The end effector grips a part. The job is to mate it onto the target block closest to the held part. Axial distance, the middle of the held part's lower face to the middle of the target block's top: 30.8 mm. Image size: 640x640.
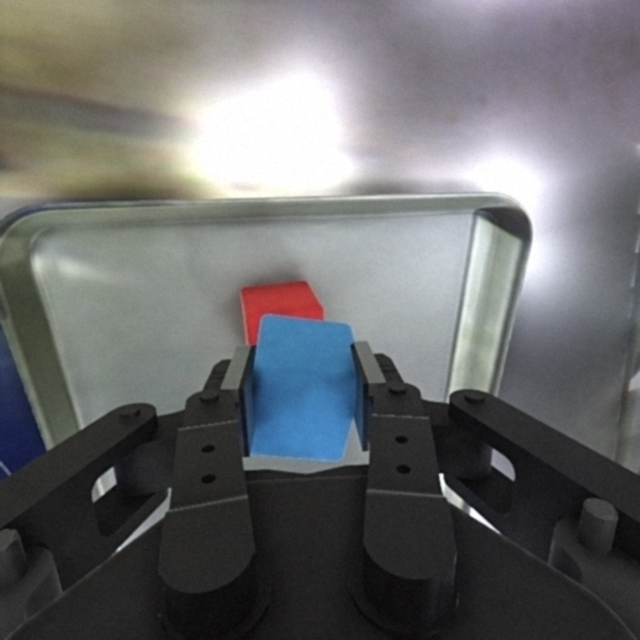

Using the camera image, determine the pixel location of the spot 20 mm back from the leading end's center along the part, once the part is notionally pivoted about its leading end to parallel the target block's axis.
(311, 387)

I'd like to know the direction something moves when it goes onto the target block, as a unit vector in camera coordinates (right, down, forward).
[-0.24, -0.43, 0.87]

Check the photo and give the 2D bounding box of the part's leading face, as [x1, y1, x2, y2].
[253, 311, 351, 400]

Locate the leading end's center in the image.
(300, 358)

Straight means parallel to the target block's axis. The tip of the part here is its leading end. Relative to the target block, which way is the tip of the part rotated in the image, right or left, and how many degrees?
Right, 11 degrees

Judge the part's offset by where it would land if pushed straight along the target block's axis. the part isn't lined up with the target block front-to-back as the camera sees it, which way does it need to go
back, away from the camera

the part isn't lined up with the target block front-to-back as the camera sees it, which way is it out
forward, toward the camera

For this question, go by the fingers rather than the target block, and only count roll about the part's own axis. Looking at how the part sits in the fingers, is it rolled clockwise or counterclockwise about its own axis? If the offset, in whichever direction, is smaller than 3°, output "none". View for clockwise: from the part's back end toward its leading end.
Clockwise

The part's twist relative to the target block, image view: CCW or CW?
CW

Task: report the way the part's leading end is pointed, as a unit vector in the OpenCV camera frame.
[-0.05, -0.47, 0.88]

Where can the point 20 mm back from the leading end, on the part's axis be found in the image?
(301, 389)

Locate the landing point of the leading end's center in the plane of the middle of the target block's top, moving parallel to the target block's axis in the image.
(287, 324)
